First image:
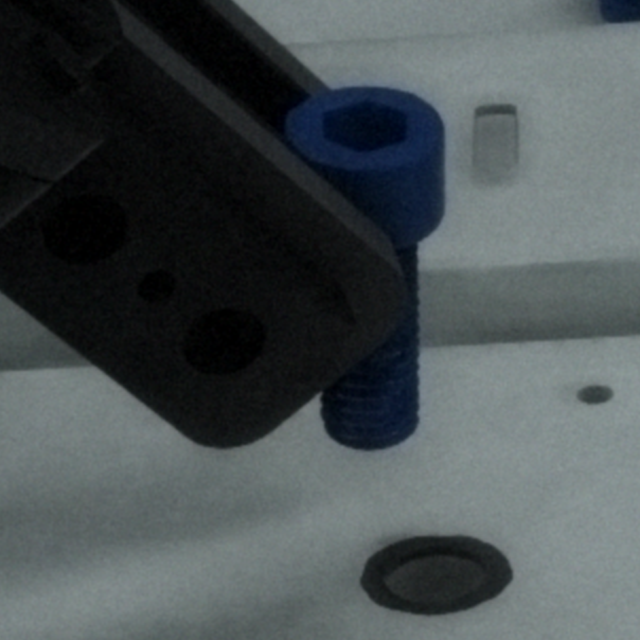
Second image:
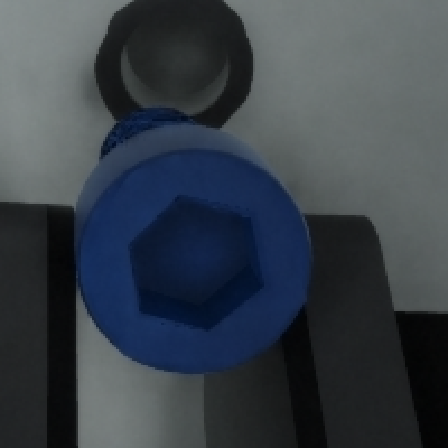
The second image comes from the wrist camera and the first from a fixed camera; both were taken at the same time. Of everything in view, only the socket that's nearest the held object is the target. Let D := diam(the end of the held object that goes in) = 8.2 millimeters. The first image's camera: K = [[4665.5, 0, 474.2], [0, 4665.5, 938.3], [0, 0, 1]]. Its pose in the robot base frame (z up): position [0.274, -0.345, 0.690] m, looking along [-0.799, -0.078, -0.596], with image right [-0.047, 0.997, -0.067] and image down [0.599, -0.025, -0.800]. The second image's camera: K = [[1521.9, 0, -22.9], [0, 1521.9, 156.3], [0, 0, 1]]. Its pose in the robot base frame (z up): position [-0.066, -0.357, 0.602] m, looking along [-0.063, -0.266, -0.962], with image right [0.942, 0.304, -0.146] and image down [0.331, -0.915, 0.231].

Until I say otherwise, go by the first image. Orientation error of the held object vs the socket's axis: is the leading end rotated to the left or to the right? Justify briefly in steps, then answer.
Leading end at (369, 422)
20 mm back along its center line: (366, 215)
If it were straight, that would be at (349, 206)
The difference has a component of 15.5 px to the right
At about 12.48 px/mm, that's 15.5 / 12.48 = 1.2 mm
Its tail end leans asin(1.2 / 20) = 3° that way, so its leading end points to the left
So: left
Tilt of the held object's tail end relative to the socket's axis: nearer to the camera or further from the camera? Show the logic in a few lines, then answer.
If it were straight, the held object would be seen about 60° from end-on
It's seen about 55° from end-on
Its tail end leans 60 - 55 = 5° nearer to the camera, so its leading end points further from the camera
So: nearer
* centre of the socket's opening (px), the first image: (436, 574)
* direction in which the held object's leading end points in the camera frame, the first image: [0.00, 0.75, 0.66]
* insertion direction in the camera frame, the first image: [0.07, 0.80, 0.60]
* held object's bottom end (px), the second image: (155, 161)
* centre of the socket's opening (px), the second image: (174, 66)
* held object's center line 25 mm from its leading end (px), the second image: (183, 247)
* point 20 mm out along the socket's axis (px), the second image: (168, 116)
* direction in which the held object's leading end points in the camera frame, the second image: [0.05, -0.19, 0.98]
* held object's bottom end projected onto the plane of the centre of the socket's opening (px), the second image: (161, 117)
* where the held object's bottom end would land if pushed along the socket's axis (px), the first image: (384, 578)
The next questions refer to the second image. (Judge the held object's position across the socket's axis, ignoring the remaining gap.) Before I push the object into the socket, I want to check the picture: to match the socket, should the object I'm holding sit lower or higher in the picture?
higher
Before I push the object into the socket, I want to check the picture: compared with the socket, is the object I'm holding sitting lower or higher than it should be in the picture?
lower
